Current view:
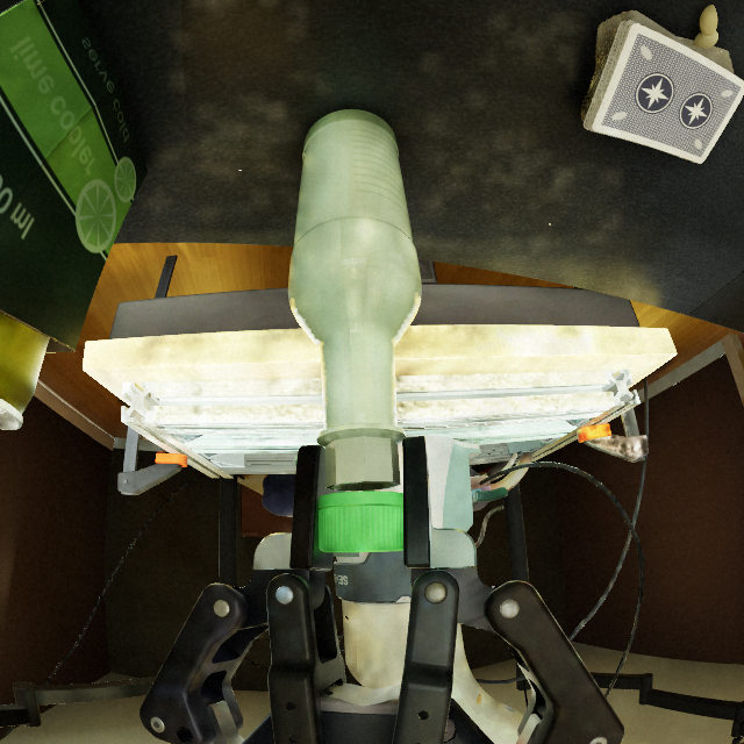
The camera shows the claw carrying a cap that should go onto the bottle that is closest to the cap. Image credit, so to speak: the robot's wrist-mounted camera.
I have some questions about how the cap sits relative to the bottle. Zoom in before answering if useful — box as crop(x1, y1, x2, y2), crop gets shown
crop(300, 450, 420, 570)
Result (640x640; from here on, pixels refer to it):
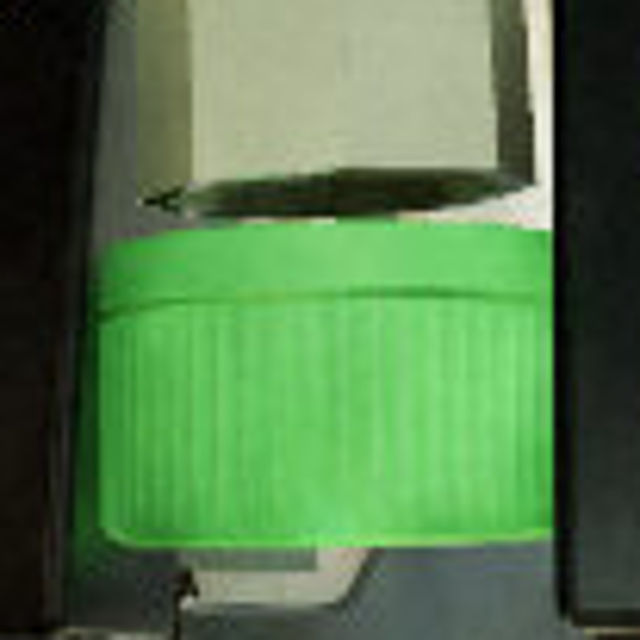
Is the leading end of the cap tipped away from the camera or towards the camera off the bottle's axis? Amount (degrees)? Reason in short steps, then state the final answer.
If it were straight, the cap would be seen about 84° from end-on
It's seen about 82° from end-on
Its back end leans 84 - 82 = 2° towards the camera, so its leading end points away from the camera
Answer: Away, 2°
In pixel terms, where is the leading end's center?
[343, 257]
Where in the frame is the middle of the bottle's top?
[340, 196]
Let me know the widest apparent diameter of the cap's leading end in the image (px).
484 px
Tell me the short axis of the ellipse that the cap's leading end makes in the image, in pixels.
68 px
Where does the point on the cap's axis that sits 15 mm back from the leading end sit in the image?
[349, 532]
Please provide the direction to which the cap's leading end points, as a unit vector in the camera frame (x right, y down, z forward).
[-0.03, -0.89, 0.45]
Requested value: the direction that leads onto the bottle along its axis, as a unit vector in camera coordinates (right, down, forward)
[-0.05, -0.91, 0.42]
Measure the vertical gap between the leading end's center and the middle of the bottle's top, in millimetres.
3.1 mm
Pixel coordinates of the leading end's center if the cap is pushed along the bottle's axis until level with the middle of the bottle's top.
[340, 201]
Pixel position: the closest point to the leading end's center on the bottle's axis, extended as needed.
[343, 253]
